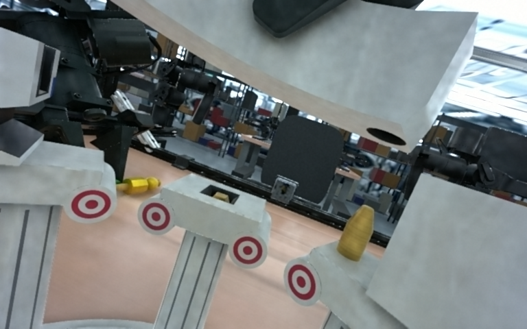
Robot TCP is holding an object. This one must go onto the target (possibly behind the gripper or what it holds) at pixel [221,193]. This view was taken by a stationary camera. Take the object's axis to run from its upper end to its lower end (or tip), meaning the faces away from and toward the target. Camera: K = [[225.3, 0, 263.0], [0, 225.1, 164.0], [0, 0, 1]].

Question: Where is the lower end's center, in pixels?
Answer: [253, 73]

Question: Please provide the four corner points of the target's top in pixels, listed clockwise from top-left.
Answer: [160, 185], [190, 172], [267, 199], [262, 222]

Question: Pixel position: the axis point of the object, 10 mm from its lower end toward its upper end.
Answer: [268, 43]

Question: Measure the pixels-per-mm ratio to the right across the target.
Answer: 2.9

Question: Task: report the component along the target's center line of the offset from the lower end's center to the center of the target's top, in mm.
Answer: 41.3 mm

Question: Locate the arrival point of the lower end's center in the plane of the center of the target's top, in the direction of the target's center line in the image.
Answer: [215, 192]

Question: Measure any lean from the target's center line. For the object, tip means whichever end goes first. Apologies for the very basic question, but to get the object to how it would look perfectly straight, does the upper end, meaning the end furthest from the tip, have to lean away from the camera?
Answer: No

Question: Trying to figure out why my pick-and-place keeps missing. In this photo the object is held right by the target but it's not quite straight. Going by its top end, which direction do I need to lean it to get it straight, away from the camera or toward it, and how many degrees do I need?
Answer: Toward the camera, 4°

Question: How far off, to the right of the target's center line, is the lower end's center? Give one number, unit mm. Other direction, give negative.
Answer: -1.9

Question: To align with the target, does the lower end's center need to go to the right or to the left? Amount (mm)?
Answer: right, 1.9 mm

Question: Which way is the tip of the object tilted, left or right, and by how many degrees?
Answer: Left, 9 degrees

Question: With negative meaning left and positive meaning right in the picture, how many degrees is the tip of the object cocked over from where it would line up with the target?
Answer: -9°
